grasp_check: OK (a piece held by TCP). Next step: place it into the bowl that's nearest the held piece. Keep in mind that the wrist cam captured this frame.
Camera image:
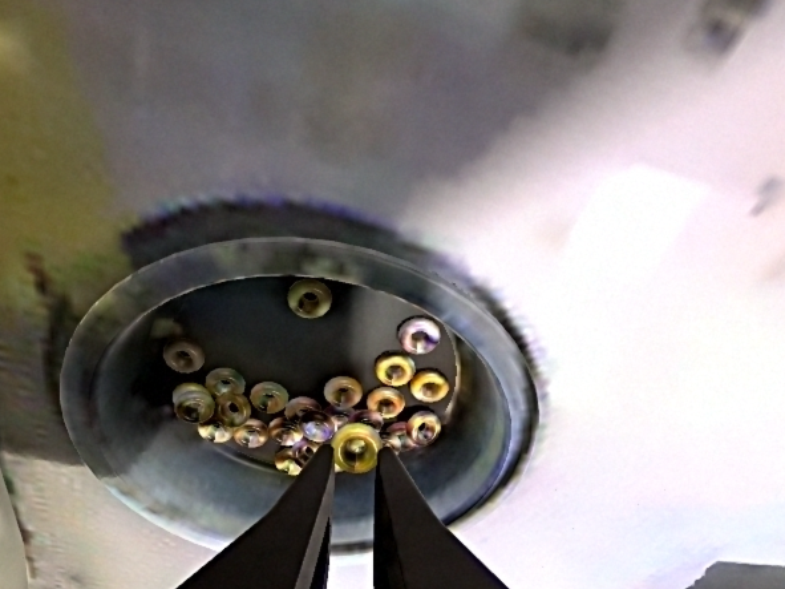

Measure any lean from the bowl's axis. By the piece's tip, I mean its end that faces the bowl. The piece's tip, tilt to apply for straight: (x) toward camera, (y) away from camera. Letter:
x

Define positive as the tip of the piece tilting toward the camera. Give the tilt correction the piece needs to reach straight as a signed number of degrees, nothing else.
23

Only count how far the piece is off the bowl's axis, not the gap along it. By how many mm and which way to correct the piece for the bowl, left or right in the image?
12.5 mm left

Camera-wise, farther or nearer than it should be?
Nearer

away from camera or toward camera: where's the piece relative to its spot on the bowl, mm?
toward camera, 17.8 mm

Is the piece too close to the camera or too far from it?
Too close
